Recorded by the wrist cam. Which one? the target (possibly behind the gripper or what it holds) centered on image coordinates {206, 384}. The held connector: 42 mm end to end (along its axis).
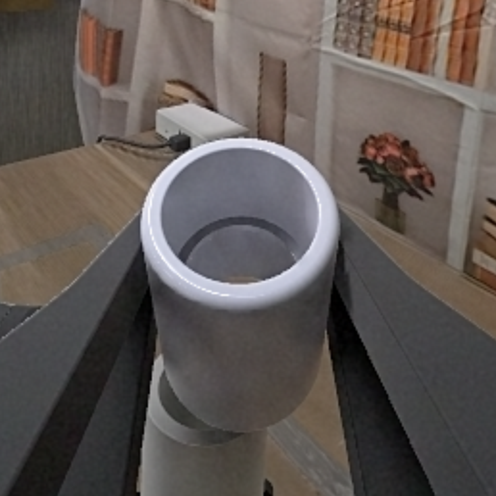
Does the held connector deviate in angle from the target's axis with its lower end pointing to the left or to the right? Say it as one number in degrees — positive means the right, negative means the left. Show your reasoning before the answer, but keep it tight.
Lower end at (242,338)
30 mm back along its center line: (240,251)
If it were straight, that would be at (248,204)
The difference has a component of 7.4 px to the left
At about 5.25 px/mm, that's 7.4 / 5.25 = 1.4 mm
Its rear end leans asin(1.4 / 30) = 3° that way, so its lower end points to the right
Answer: 3
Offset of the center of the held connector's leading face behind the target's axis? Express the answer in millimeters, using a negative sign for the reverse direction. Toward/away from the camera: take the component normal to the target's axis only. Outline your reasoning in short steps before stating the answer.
Lower end at (242,338), target at (206,384)
Gap along the axis ≈ 8.5 mm
Pushed straight on, it lands at (240,373)
Its miss has a component of 12.0 px away from the viewer
Scale that way ≈ 4.04 px/mm
Offset = 12.0 / 4.04 = 3.0 mm
Answer: 3.0
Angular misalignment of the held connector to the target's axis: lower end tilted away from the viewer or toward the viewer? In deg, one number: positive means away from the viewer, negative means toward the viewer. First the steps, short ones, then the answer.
If it were straight, the held connector would be seen about 49° from end-on
It's seen about 26° from end-on
Its rear end leans 49 - 26 = 23° toward the viewer, so its lower end points away from the viewer
Answer: 23
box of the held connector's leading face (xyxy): [162, 263, 322, 433]
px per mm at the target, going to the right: 4.8
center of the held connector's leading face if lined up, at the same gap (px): (208,347)
